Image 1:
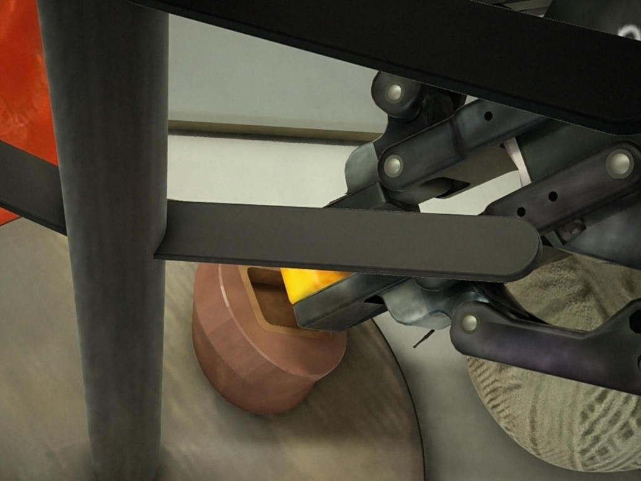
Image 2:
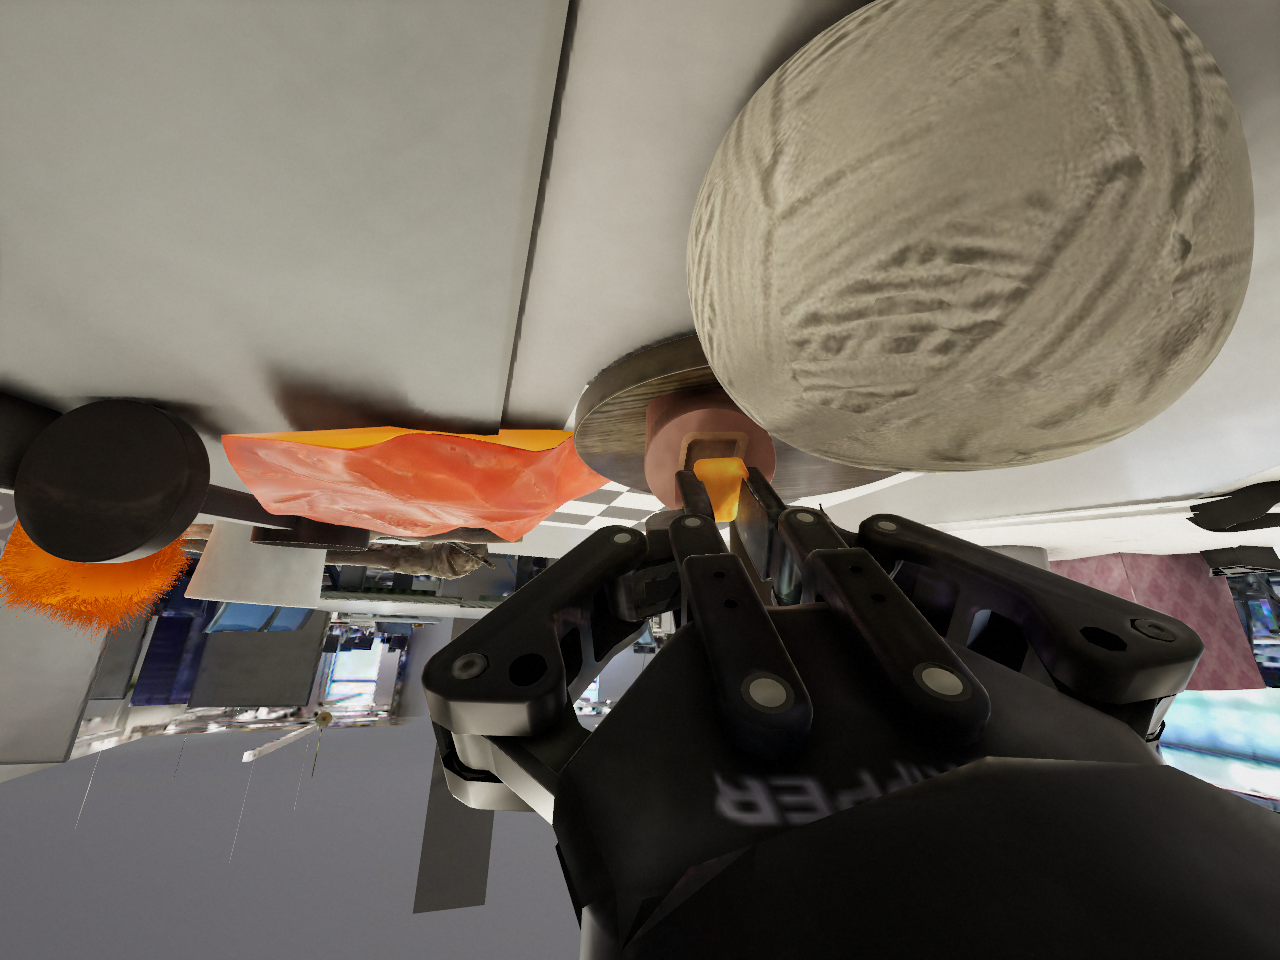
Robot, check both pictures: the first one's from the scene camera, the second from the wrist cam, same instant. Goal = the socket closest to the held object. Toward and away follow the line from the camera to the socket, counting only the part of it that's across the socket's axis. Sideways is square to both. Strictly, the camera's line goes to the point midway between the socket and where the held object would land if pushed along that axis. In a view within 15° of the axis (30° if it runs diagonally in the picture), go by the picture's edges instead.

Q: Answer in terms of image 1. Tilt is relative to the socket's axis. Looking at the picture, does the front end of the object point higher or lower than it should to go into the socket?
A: higher
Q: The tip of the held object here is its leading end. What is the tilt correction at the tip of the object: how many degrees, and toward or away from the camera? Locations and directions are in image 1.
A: 6° toward the camera
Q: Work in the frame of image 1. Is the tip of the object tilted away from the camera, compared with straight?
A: Yes
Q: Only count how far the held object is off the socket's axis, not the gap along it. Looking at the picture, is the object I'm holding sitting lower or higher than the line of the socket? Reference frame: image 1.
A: lower
